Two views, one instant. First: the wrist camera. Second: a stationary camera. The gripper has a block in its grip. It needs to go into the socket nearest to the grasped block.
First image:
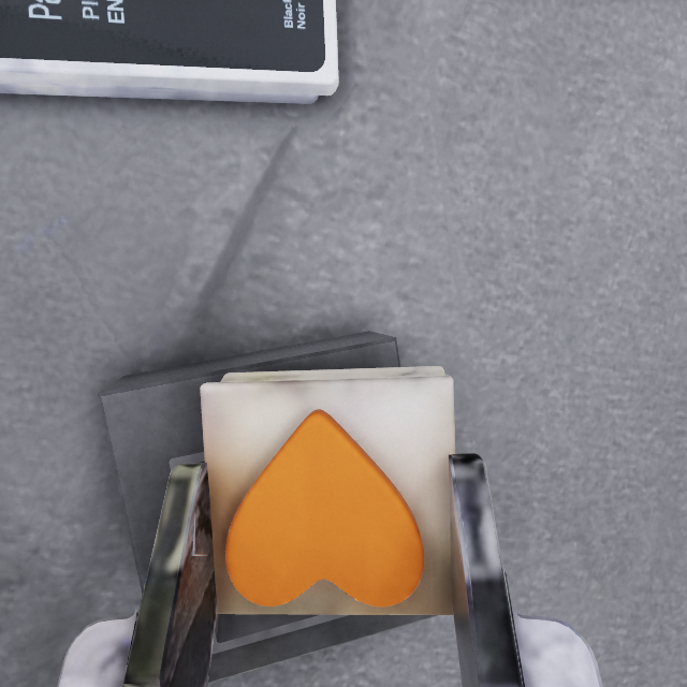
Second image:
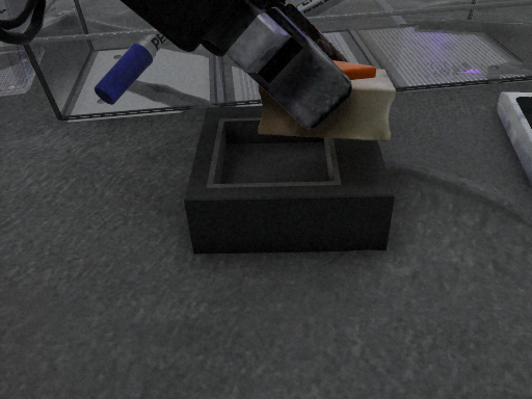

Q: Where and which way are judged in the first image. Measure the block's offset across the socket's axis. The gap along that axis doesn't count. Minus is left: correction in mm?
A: -14.8 mm
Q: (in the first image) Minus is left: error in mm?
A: 14.8 mm
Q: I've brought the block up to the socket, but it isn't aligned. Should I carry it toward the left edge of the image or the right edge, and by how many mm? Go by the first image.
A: The left edge, 14.8 mm
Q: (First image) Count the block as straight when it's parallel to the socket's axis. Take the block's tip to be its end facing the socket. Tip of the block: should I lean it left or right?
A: Left.
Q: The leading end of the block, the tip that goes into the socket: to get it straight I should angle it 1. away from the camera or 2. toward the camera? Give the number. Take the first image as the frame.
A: 2
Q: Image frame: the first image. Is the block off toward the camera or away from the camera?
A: toward the camera
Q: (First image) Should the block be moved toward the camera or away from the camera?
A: away from the camera
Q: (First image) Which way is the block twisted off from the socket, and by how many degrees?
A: Clockwise, 7°
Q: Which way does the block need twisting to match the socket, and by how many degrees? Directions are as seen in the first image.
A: Counterclockwise, 7°
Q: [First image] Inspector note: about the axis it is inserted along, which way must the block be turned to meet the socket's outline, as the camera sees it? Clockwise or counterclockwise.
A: counterclockwise
